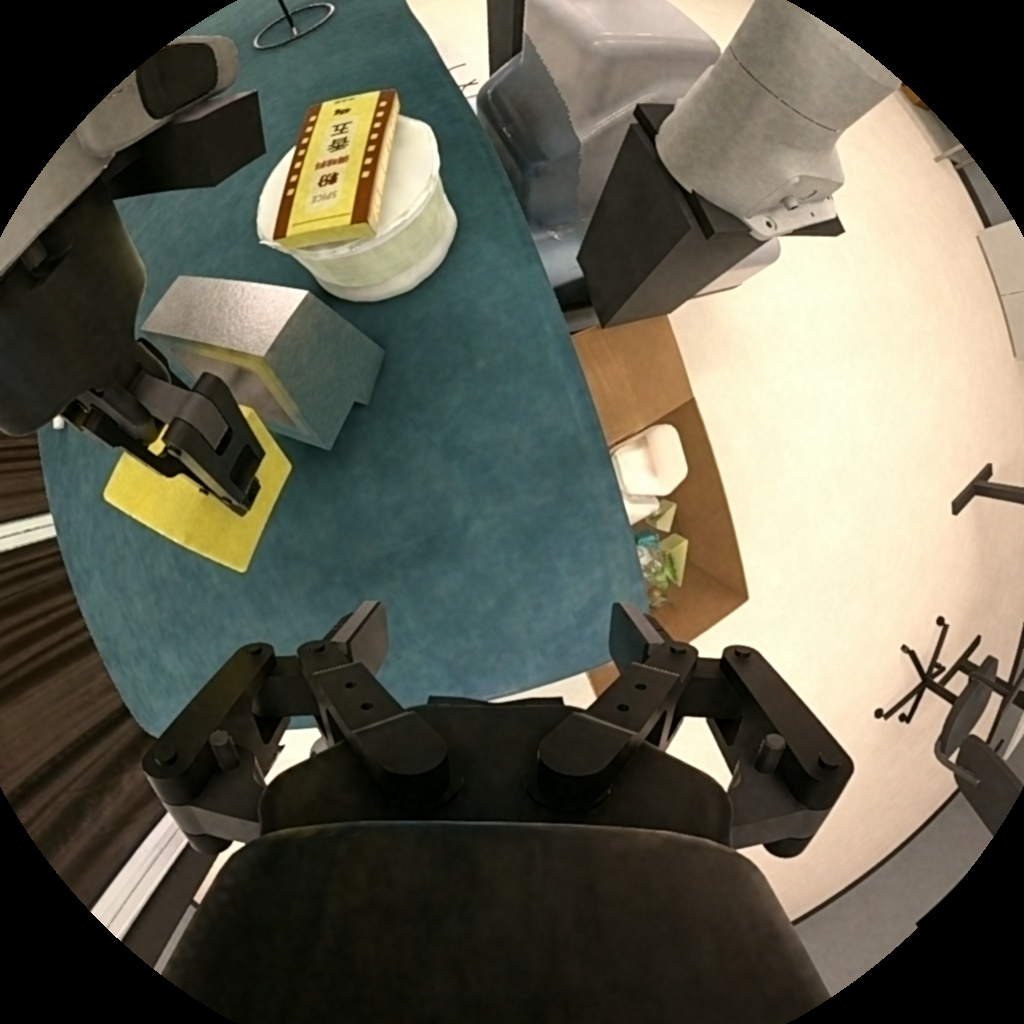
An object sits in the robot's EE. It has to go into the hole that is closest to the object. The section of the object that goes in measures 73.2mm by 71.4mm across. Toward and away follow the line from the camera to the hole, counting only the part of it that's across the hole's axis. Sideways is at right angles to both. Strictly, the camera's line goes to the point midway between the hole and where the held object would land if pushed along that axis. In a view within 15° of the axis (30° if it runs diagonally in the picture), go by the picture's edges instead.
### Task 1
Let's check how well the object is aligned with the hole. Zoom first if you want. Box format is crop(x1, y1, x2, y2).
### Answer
crop(110, 290, 400, 580)
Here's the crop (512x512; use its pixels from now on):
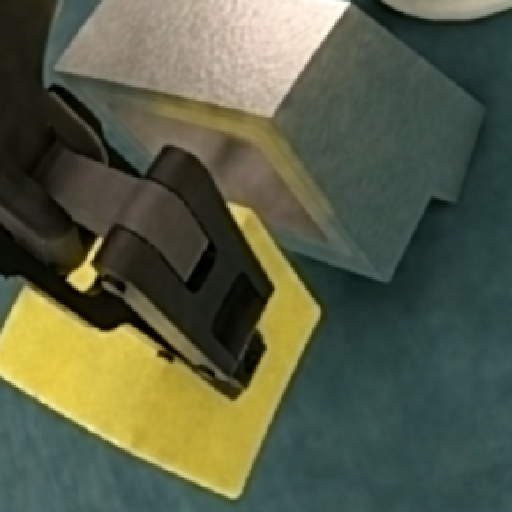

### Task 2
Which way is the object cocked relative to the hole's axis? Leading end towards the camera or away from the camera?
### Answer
away

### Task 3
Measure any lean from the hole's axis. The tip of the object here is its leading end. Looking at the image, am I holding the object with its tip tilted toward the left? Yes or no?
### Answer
No

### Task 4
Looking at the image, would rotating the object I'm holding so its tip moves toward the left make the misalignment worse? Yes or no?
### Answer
No

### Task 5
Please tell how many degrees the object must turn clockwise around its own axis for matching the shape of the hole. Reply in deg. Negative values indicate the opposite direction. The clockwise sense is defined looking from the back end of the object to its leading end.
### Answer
-1

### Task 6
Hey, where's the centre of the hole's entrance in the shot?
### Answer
[218, 174]

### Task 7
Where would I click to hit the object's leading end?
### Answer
[214, 236]

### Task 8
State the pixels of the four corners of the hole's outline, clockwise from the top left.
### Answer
[100, 100], [253, 138], [336, 246], [196, 199]

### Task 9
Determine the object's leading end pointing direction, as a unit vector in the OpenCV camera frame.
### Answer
[0.29, -0.89, 0.35]

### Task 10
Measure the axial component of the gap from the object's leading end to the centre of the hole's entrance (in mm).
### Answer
20.1

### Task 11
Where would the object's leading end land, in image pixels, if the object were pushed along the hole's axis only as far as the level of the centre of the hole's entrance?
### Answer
[242, 184]
